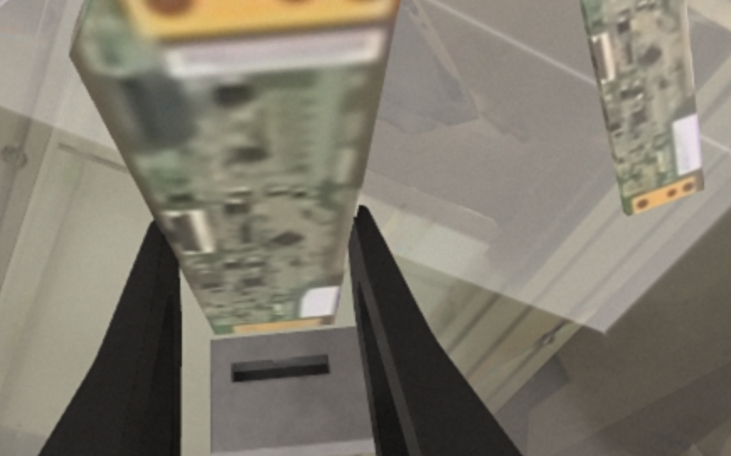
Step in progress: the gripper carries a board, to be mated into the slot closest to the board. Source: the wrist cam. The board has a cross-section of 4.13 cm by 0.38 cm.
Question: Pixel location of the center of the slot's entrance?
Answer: (280, 368)

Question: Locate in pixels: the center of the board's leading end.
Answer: (274, 324)

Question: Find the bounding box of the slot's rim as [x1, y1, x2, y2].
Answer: [230, 354, 330, 382]

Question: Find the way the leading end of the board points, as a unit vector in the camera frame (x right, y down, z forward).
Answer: [0.05, 0.50, 0.86]

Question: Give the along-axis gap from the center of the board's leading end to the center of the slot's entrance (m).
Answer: 0.0821 m

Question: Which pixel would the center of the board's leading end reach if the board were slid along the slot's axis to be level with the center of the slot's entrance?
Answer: (284, 391)

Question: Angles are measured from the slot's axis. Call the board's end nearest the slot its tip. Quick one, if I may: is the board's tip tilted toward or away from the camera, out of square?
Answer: Away

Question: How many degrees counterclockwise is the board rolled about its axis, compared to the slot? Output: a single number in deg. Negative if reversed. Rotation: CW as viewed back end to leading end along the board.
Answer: +0.1

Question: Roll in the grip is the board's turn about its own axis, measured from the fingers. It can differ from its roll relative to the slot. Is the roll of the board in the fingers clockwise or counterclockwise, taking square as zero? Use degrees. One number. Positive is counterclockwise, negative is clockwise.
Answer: +1.1

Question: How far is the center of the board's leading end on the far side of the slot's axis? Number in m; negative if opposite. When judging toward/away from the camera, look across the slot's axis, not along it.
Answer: -0.0108

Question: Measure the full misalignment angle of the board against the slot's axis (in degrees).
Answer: 7.8°
